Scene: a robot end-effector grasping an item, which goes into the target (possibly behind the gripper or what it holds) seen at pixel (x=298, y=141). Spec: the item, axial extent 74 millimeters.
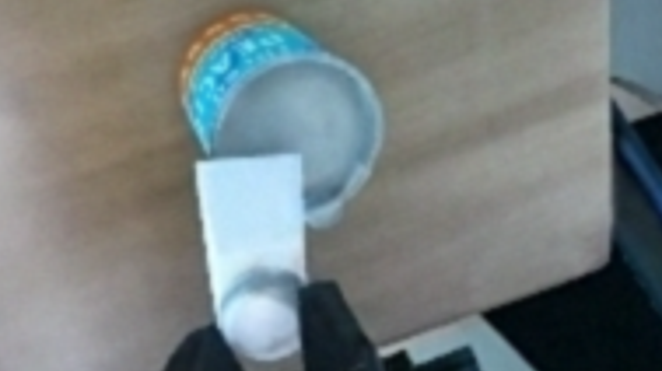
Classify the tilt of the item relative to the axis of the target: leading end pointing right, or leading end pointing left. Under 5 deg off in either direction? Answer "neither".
right
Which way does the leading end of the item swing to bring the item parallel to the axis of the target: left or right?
left
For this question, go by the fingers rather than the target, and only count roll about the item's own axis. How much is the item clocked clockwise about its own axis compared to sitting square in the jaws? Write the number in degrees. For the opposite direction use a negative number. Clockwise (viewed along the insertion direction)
25
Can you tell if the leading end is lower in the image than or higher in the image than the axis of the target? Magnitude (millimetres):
17.9 mm lower
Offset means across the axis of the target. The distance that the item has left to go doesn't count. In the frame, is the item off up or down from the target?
down
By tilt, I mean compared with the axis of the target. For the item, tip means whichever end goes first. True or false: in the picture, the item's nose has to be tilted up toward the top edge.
False
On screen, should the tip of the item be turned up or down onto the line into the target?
down
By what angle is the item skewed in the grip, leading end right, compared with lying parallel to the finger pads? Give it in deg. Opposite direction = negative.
-4
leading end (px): (250, 197)
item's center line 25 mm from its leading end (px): (255, 233)
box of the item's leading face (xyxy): [195, 152, 301, 239]
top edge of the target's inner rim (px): (300, 60)
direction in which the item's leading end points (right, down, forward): [-0.09, -0.44, 0.90]
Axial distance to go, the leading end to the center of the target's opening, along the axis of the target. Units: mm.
Unclear from this far: roughly 0 to 11 mm. A closer look would settle it.
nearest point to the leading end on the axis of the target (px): (302, 146)
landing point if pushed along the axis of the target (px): (247, 191)
